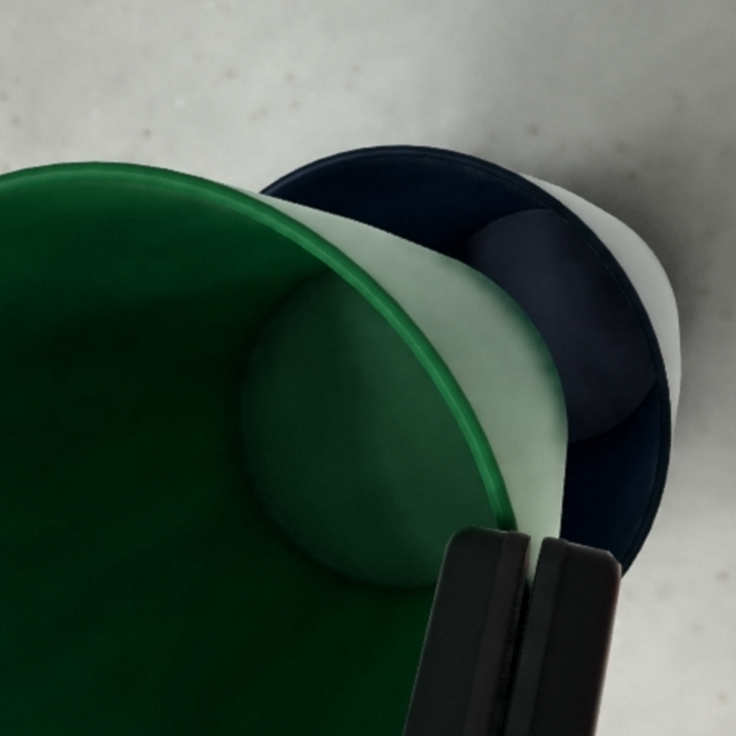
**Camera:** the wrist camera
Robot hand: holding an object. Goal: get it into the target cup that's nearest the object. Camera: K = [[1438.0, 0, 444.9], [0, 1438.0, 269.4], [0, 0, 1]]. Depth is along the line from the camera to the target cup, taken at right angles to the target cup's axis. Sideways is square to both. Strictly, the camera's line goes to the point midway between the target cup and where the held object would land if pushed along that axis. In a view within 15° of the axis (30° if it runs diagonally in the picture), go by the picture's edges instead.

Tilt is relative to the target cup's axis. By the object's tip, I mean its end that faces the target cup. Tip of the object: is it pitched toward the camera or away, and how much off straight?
Away, 3°

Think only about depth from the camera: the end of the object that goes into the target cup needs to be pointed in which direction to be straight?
Toward the camera

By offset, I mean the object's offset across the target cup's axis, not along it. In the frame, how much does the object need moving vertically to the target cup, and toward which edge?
0.7 mm, toward the top edge
